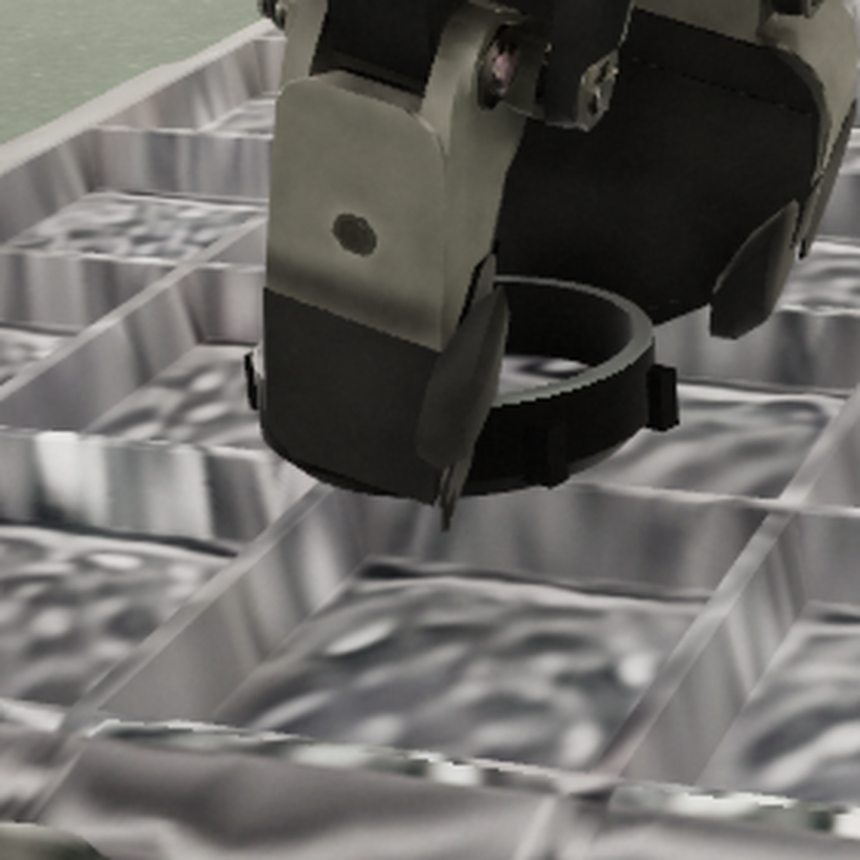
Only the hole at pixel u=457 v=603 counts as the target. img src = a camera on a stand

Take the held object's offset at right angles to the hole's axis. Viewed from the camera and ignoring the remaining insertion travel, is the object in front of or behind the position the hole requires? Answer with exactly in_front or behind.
behind

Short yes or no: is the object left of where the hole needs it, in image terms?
No

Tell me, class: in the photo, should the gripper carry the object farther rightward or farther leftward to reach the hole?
It should carry it farther leftward.

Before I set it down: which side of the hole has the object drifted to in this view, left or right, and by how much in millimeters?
Right, 1.9 millimeters
